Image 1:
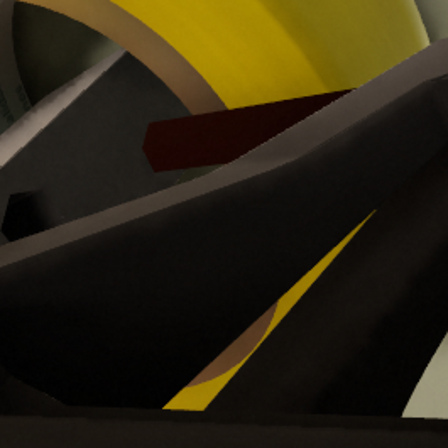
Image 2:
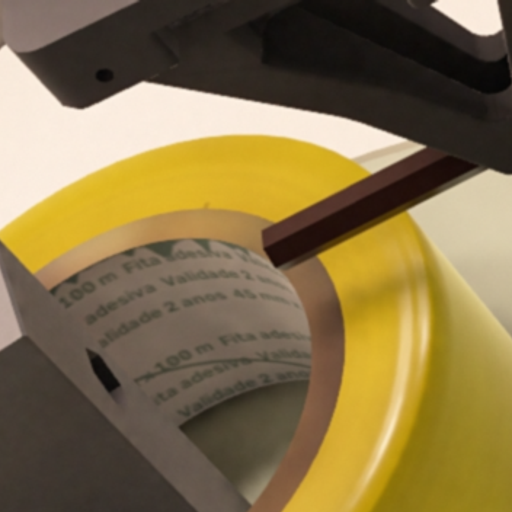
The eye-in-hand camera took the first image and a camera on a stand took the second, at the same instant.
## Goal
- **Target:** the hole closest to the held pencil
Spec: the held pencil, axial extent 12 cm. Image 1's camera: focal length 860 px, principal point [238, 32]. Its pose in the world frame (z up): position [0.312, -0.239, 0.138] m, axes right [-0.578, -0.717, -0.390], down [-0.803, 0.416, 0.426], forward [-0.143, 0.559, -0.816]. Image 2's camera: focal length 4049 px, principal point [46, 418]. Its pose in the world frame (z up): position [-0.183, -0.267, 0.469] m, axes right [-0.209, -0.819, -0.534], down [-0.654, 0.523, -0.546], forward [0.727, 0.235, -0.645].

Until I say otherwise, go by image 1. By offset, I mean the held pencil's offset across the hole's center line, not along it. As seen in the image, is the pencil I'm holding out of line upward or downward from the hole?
upward

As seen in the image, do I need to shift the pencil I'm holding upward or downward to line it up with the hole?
downward

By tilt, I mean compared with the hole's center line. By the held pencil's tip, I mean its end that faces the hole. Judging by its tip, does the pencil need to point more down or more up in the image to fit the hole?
down

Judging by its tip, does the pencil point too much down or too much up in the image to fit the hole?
up
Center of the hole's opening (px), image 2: [107, 378]
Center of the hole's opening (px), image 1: [33, 223]
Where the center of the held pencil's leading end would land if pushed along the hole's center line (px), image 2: [98, 363]
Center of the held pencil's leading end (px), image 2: [273, 250]
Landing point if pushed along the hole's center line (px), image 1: [17, 219]

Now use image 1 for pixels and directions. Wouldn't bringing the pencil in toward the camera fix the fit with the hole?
No

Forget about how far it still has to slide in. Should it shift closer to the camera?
No
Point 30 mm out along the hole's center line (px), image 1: [159, 160]
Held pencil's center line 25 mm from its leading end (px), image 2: [407, 183]
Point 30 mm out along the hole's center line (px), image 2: [264, 278]
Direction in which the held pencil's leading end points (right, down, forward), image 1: [-0.80, 0.18, 0.57]
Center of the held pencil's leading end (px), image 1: [160, 146]
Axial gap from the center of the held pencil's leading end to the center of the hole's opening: 33 mm
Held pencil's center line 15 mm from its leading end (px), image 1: [250, 133]
